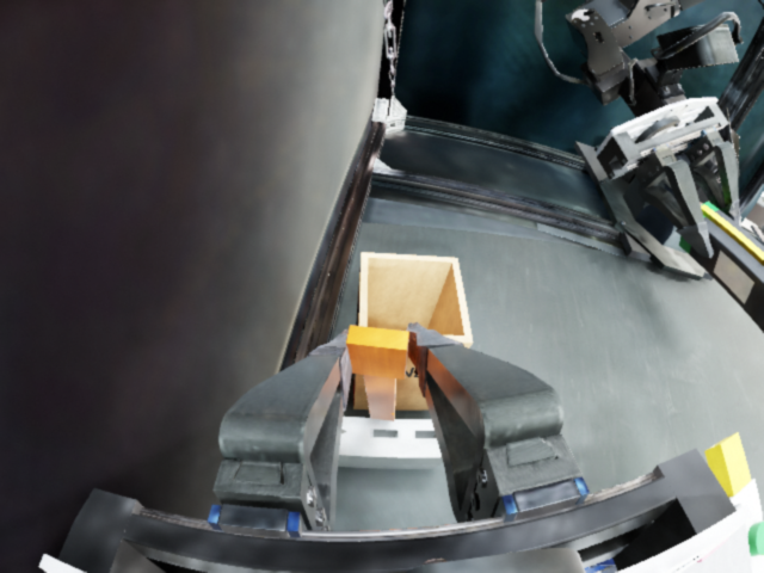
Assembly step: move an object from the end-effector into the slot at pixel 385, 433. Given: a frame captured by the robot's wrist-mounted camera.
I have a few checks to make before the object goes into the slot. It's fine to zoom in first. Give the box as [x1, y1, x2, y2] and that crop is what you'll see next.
[330, 360, 450, 480]
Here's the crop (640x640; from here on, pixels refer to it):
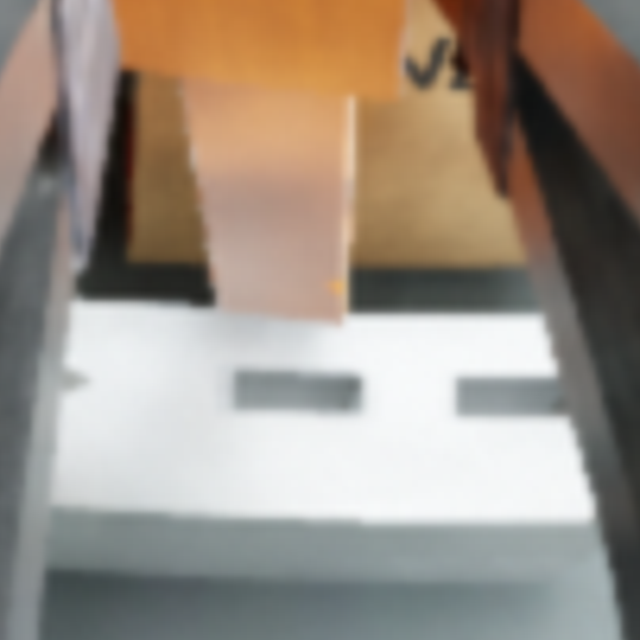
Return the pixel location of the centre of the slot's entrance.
[298, 392]
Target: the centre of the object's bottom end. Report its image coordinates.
[282, 302]
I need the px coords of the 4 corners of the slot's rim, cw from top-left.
[232, 369], [364, 374], [364, 414], [231, 410]
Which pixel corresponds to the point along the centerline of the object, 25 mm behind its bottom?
[277, 226]
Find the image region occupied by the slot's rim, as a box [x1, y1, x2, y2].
[231, 369, 364, 414]
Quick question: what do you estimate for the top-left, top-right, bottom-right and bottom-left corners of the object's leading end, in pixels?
[222, 277], [347, 293], [343, 327], [217, 311]
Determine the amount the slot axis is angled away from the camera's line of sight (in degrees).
15
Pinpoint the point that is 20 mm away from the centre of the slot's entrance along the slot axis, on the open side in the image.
[318, 345]
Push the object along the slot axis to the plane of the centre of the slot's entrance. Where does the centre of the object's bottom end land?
[279, 311]
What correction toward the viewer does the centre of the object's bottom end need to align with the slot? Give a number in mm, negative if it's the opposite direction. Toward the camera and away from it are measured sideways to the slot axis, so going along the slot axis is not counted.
+8.1
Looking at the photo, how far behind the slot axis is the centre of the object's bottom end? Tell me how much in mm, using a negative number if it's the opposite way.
+8.1
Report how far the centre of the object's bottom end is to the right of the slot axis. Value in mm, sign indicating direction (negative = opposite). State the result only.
-5.2
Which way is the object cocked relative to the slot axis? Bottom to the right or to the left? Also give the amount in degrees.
6° right
